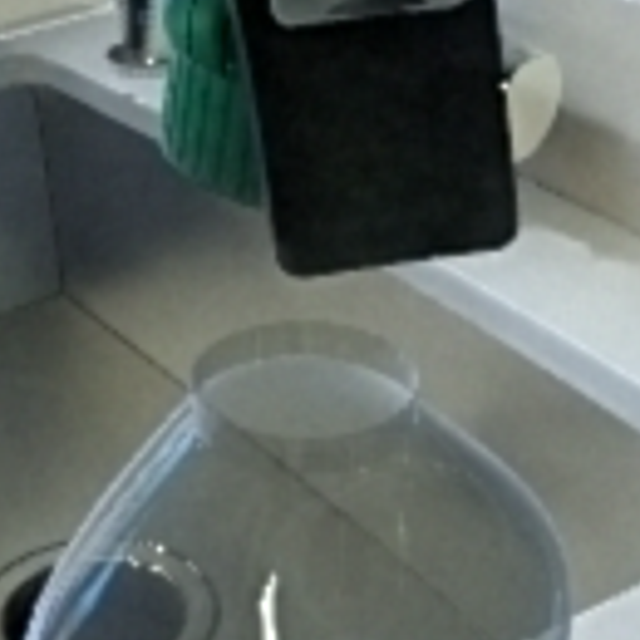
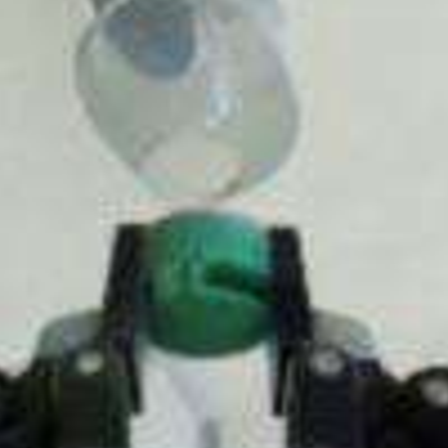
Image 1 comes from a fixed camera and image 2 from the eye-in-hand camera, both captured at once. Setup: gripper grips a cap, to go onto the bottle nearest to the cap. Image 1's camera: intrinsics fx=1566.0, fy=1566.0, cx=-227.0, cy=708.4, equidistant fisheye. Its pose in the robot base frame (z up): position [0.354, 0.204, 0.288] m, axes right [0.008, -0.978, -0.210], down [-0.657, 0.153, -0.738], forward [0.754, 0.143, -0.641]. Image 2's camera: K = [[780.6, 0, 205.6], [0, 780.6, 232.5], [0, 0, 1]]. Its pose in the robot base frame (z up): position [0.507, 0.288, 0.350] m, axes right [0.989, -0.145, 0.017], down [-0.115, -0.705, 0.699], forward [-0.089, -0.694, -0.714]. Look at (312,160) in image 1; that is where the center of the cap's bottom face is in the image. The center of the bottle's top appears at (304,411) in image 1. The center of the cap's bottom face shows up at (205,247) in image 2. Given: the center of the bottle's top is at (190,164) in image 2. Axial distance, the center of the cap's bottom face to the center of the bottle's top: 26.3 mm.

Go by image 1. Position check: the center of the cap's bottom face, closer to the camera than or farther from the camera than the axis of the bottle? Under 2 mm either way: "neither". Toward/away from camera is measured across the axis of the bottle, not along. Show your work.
Image 1: leading end at (312,160), bottle at (304,411)
Image 2: leading end at (205,247), bottle at (190,164)
Let g be the gap along the axis, d the offset away from image 1's camera, and s the offset to the right in image 1
s ≈ 1.7 mm
In image 1 it looks 24.1 mm out along the axis: 0.85 g + 0.53 d = 24.1
In image 2 it looks 3.2 mm across the axis (right is positive): 0.99 d - 0.11 s = 3.2
Solving: g = 26.2 mm, d = 3.4 mm
So: farther
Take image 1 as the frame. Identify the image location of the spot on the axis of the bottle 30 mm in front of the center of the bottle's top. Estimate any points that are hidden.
(293,137)
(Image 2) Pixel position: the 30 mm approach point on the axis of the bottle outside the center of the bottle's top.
(191,252)
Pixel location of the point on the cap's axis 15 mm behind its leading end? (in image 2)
(205,306)
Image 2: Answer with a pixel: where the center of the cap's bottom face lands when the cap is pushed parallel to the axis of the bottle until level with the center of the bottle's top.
(203,171)
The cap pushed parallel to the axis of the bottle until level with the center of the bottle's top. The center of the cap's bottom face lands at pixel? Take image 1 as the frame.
(320,394)
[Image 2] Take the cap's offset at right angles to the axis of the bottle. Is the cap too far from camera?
Yes
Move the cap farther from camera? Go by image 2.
No
